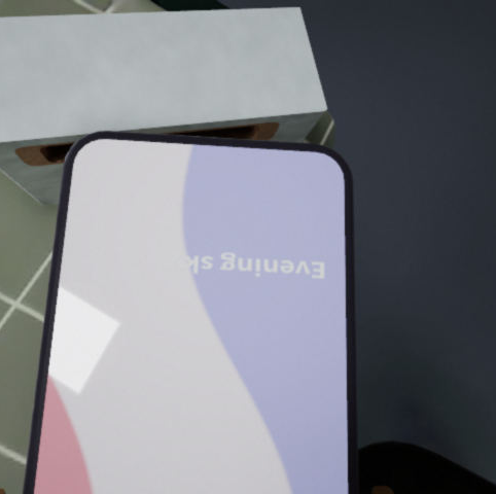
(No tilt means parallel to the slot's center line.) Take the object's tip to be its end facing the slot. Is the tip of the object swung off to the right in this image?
Yes.

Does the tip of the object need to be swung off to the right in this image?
No.

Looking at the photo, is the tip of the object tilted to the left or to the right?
To the right.

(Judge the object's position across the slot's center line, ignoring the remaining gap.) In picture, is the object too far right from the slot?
Yes

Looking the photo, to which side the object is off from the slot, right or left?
Right

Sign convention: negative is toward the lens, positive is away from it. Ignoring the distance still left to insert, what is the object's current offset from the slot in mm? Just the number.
-26

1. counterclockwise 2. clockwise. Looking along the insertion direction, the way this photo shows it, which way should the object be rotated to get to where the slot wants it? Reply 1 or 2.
2

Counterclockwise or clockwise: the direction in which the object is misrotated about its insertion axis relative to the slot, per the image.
counterclockwise
